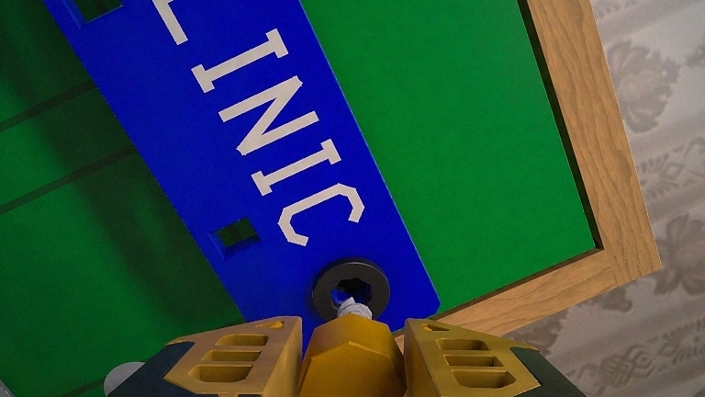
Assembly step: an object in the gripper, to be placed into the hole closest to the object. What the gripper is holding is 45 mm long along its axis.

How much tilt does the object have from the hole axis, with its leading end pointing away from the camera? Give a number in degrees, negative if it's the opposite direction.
11
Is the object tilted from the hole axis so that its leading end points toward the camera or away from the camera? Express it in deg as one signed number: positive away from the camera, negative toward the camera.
11
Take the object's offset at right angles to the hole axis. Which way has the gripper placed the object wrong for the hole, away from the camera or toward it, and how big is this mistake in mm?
Toward the camera, 0.9 mm.
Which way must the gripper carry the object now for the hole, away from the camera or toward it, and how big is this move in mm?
Away from the camera, 0.9 mm.
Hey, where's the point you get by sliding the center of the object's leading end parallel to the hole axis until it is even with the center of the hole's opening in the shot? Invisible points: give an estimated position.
(351, 294)
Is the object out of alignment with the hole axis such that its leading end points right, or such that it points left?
right
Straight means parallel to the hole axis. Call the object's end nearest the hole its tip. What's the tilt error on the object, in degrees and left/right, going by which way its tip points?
5° right
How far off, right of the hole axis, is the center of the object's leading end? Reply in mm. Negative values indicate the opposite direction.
-0.1
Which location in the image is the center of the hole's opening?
(351, 296)
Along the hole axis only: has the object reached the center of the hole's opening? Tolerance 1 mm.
no
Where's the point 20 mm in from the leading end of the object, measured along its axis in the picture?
(353, 343)
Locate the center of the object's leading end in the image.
(354, 312)
